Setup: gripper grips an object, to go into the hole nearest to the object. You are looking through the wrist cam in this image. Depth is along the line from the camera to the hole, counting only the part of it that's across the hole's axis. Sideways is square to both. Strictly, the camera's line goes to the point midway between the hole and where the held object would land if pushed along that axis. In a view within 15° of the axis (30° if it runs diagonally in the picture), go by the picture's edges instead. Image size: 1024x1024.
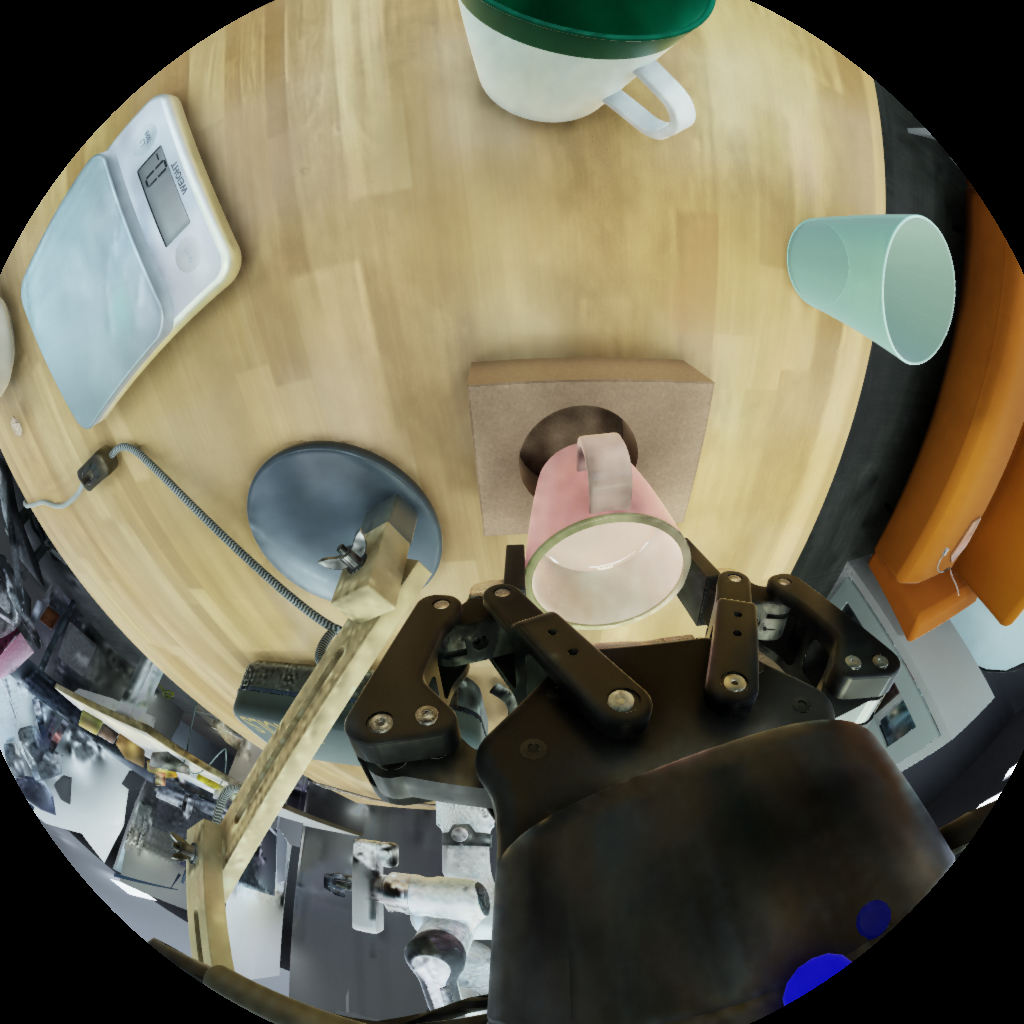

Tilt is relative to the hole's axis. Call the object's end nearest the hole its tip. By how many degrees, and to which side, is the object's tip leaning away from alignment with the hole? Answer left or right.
3 degrees, right

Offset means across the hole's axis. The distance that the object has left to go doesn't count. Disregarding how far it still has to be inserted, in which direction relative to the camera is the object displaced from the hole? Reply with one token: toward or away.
away

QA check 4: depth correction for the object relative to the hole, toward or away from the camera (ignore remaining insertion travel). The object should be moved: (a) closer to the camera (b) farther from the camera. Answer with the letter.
a
